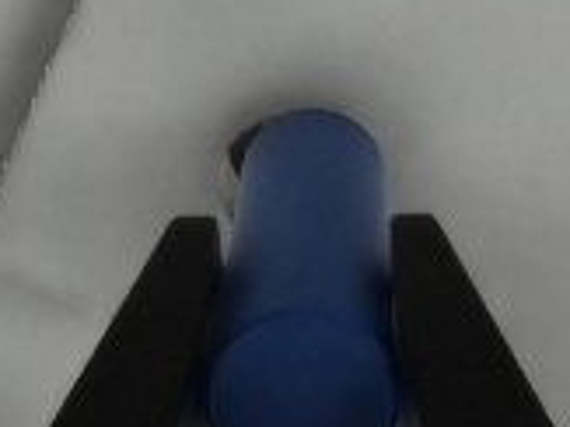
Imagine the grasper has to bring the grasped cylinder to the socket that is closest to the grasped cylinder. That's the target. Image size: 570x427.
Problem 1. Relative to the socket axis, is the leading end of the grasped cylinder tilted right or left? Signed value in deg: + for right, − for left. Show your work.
Leading end at (313, 174)
50 mm back along its center line: (302, 397)
If it were straight, that would be at (304, 404)
The difference has a component of 2.0 px left
At about 12.3 px/mm, that's 2.0 / 12.3 = 0.2 mm
Its tail end leans asin(0.2 / 50) = 0° that way
=> 0
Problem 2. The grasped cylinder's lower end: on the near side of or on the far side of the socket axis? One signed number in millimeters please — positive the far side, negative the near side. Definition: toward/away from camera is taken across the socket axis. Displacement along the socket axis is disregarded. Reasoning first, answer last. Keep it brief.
Leading end at (313, 174), socket at (290, 184)
Gap along the axis ≈ 5.6 mm
Pushed straight in, it lands at (314, 156)
Its miss has a component of 29.4 px to the near side
Scale that way ≈ 8.14 px/mm
Offset = 29.4 / 8.14 = 3.6 mm
=> -3.6
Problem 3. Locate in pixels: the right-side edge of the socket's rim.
(363, 189)
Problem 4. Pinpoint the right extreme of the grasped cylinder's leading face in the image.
(385, 179)
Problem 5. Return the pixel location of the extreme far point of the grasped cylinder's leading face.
(309, 241)
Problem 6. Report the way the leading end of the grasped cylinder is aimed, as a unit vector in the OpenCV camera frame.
[0.05, -0.19, 0.98]
